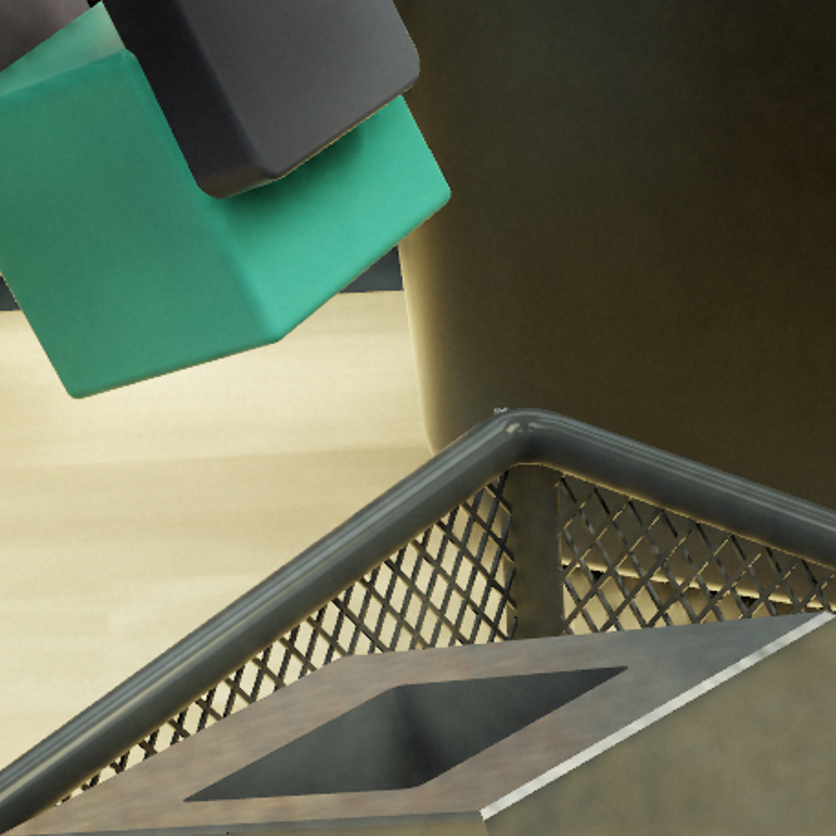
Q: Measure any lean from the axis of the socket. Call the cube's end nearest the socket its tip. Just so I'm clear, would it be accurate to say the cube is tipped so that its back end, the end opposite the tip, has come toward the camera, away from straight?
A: Yes
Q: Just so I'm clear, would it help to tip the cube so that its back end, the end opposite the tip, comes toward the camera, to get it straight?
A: No
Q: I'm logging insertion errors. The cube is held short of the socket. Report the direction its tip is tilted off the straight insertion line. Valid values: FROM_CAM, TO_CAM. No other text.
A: FROM_CAM
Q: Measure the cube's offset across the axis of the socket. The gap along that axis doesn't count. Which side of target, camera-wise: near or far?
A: Far.
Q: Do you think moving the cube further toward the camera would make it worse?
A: No
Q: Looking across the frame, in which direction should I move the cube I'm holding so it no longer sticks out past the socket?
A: To the right.
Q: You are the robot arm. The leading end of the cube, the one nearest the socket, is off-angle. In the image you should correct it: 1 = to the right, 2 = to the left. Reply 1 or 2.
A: 2
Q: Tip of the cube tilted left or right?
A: Right
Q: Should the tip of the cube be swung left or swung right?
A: It should be swung left.
